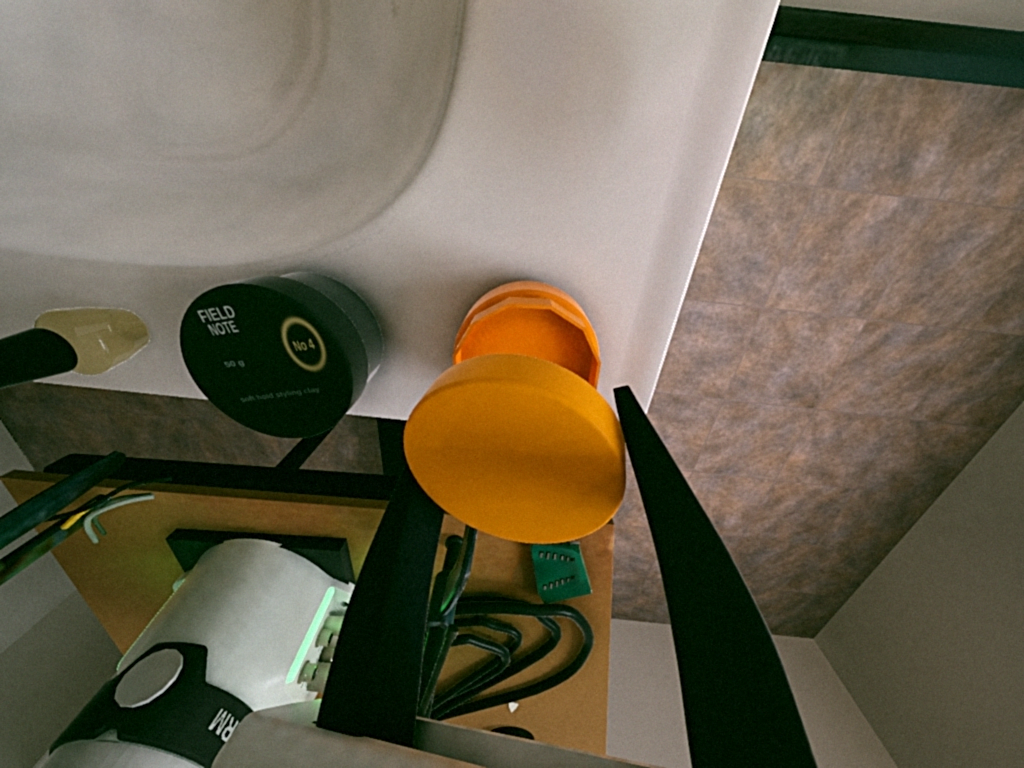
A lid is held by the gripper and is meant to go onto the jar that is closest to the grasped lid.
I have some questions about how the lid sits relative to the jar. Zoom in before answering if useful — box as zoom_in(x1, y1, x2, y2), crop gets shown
zoom_in(340, 240, 720, 620)
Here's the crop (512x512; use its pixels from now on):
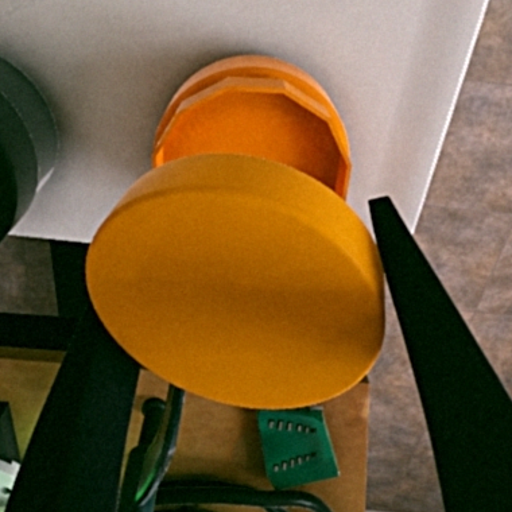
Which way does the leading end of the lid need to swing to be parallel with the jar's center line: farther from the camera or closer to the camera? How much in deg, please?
7° farther
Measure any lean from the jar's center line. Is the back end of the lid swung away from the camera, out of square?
Yes
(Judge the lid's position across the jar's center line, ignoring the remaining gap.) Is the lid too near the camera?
No
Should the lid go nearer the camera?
Yes
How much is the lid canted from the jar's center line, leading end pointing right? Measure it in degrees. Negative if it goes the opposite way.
12
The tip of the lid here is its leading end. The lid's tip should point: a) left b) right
a
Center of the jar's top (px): [250, 184]
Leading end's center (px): [240, 272]
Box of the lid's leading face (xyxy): [112, 151, 383, 362]
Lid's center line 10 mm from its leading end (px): [231, 298]
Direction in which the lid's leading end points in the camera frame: [0.24, -0.55, 0.80]
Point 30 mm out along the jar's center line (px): [249, 231]
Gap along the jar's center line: 38 mm
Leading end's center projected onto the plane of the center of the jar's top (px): [242, 204]
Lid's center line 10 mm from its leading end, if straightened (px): [239, 296]
